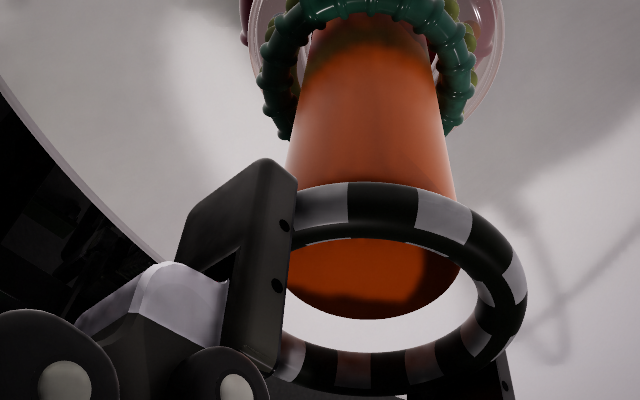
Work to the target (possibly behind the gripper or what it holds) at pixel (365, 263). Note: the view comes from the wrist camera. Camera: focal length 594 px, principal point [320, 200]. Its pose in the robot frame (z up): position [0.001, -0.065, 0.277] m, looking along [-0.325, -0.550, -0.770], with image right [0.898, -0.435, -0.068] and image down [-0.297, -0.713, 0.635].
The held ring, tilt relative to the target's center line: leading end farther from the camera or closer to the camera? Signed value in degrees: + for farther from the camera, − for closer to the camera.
-4.2
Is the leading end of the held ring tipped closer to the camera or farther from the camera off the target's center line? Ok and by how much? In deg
Closer, 4.2 degrees
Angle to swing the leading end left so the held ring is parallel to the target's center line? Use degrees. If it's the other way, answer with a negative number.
0.0
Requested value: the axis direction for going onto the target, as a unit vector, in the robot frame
[0.00, 0.00, -1.00]
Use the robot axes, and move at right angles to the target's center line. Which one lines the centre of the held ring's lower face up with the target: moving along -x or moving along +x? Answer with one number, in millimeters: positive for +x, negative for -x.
+0.4
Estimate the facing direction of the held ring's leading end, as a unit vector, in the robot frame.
[0.03, 0.07, -1.00]
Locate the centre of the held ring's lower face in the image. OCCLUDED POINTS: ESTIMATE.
[364, 284]
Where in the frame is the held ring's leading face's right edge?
[513, 288]
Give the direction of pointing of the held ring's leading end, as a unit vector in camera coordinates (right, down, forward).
[0.06, -0.69, 0.72]
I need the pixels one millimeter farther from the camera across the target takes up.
3.5
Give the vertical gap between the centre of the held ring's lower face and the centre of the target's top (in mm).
5.2 mm
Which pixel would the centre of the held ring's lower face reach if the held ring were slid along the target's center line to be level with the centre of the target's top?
[364, 265]
